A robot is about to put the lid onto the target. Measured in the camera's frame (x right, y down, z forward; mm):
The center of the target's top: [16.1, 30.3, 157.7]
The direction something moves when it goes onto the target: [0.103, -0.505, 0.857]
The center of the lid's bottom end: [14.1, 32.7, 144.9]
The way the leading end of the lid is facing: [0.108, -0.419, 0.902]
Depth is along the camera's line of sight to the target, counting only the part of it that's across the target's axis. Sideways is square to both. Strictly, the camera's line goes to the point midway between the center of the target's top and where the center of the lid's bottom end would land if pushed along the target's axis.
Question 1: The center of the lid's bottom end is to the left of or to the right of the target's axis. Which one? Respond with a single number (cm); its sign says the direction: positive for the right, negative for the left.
-0.1
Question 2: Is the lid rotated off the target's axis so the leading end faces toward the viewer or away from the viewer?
Away
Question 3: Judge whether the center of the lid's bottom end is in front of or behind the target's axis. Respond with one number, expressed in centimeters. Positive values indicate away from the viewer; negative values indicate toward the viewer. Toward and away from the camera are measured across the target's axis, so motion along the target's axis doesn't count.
-0.4
